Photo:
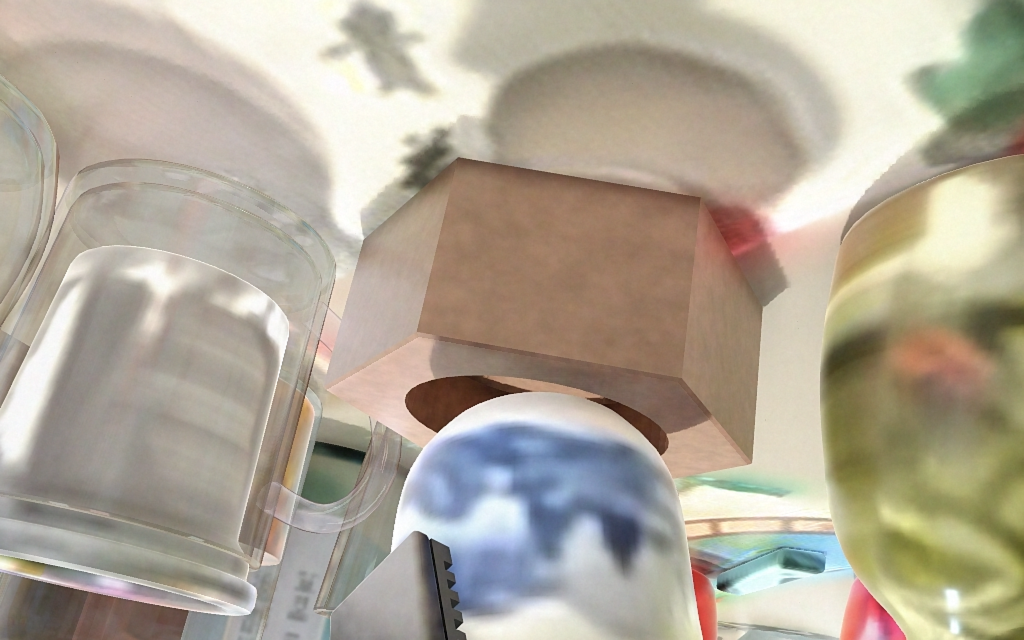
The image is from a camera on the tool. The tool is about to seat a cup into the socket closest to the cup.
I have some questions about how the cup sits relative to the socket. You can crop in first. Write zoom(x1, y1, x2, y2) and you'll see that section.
zoom(330, 120, 850, 640)
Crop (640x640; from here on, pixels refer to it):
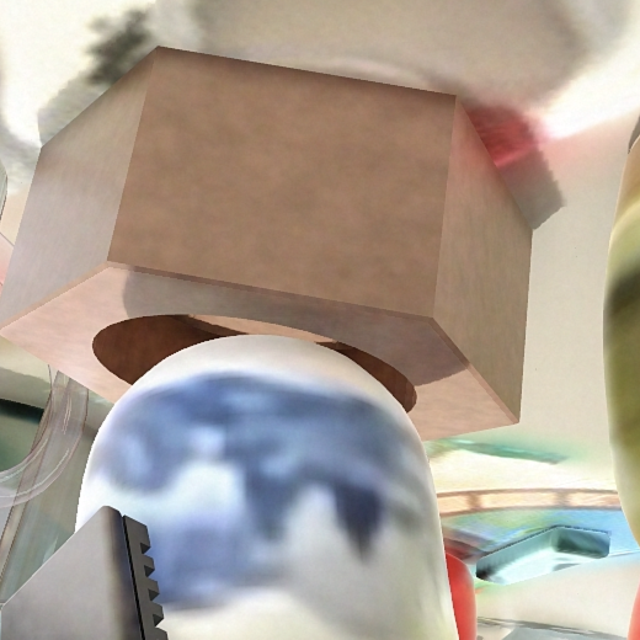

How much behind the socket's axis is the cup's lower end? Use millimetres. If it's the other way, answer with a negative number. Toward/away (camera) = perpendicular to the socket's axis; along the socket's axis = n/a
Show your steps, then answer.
Leading end at (257, 398), socket at (252, 377)
Gap along the axis ≈ 8.1 mm
Pushed straight in, it lands at (264, 355)
Its miss has a component of 23.8 px toward the viewer
Scale that way ≈ 1.69 px/mm
Offset = 23.8 / 1.69 = 14.1 mm
Answer: -14.1

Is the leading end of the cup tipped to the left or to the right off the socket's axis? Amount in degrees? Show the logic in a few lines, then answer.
Leading end at (257, 398)
30 mm back along its center line: (257, 558)
If it were straight, that would be at (228, 571)
The difference has a component of 26.3 px to the right
At about 6.18 px/mm, that's 26.3 / 6.18 = 4.3 mm
Its back end leans asin(4.3 / 30) = 8° that way, so its leading end points to the left
Answer: 8° left

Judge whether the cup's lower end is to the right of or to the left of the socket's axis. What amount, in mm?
1.5 mm right

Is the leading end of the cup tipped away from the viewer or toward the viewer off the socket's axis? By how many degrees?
17° away

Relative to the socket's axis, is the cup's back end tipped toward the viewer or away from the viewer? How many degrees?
17° toward

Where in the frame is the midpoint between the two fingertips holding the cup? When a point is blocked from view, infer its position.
(105, 585)

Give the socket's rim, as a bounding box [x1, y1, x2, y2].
[91, 314, 416, 428]

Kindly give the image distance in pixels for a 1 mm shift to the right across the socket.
5.2
